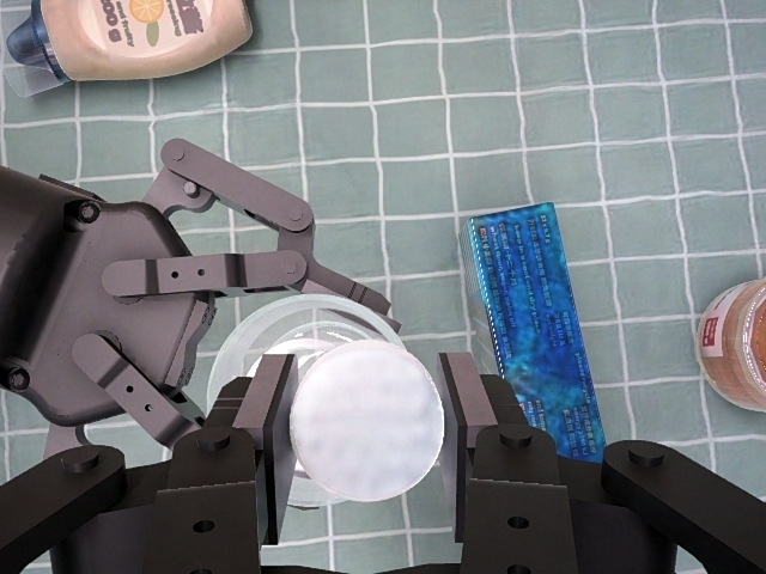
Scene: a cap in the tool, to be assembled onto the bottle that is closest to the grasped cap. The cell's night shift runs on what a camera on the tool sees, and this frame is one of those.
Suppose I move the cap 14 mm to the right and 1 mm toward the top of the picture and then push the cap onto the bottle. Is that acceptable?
Not yet. That move goes the wrong way. Swing the cap's back end 10° toward the top of the picture, pivoting on its leading end. Shift the cap 14 mm to the left and 1 mm toward the top of the picture. Then push it straight on.
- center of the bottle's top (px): [301, 406]
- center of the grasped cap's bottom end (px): [367, 411]
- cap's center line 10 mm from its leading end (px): [367, 422]
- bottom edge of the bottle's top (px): [300, 468]
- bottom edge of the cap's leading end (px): [366, 483]
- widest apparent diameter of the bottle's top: 122 px
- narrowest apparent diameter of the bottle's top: 120 px
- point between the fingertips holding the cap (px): [368, 408]
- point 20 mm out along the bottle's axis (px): [293, 411]
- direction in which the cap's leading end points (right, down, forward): [-0.02, -0.06, 1.00]
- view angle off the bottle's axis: 5°
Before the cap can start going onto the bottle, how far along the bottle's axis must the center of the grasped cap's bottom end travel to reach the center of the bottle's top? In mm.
Hard to tell from nearly end-on: about 1 to 19 mm. A look from the side would help.
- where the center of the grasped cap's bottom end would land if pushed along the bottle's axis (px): [366, 409]
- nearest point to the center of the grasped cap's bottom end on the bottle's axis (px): [299, 407]
